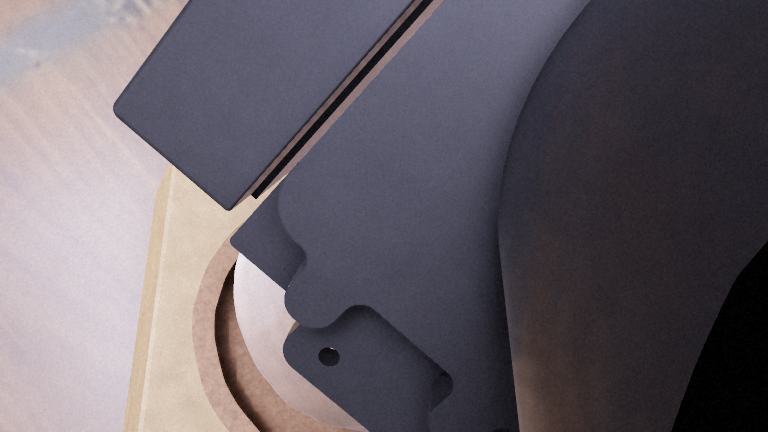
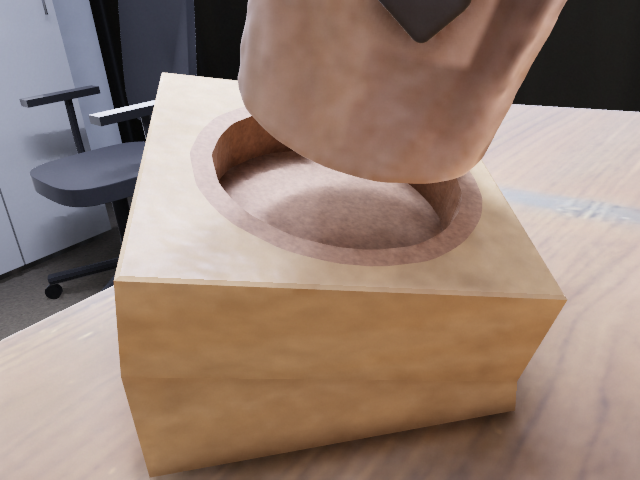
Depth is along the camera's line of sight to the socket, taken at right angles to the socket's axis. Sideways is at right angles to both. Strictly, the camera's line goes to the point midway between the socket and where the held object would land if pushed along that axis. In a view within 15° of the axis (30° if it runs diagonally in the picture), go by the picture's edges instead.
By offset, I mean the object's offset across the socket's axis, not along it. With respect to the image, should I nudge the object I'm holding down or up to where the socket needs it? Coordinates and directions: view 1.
down

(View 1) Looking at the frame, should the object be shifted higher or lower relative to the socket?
Lower

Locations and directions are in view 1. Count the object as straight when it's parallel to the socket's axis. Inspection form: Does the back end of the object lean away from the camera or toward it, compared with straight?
The back end leans 6° away from the camera.

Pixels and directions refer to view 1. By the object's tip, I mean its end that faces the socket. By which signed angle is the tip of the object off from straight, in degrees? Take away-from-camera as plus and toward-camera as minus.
-6°
